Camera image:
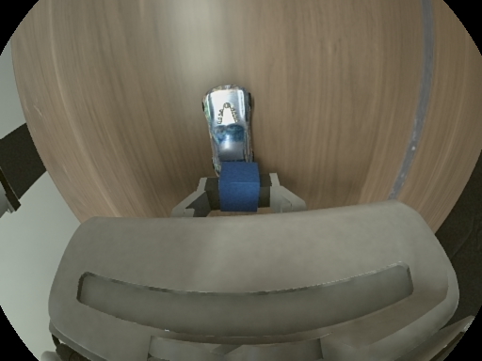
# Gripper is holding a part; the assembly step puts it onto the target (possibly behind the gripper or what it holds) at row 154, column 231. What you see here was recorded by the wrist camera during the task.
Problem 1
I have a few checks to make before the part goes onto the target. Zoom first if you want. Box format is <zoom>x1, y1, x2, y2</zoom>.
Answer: <zoom>190, 110, 300, 220</zoom>
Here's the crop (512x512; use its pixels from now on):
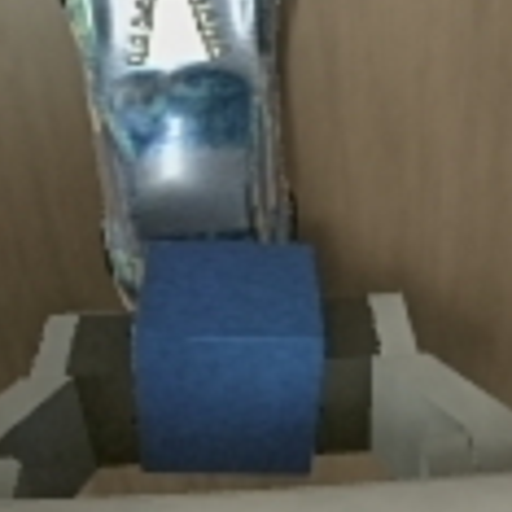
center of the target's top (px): (189,205)
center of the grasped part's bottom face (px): (228,308)
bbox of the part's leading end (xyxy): [147, 239, 312, 370]
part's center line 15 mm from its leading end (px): (227,367)
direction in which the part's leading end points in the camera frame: [0.00, -0.59, 0.81]
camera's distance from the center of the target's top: 13.2 cm
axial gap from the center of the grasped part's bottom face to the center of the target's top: 0.0030 m
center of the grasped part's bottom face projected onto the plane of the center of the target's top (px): (228,297)
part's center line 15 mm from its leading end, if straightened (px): (228,367)
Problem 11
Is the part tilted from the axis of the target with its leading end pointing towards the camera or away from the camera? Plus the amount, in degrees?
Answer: 0°
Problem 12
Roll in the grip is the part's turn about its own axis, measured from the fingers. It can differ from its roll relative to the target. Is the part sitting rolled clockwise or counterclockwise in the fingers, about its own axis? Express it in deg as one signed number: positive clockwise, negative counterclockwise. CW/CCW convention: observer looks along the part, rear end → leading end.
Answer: 6
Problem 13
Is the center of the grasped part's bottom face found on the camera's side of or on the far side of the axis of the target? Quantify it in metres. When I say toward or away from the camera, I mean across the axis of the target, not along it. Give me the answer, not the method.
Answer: 0.0165 m to the far side
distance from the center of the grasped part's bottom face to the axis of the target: 0.0178 m
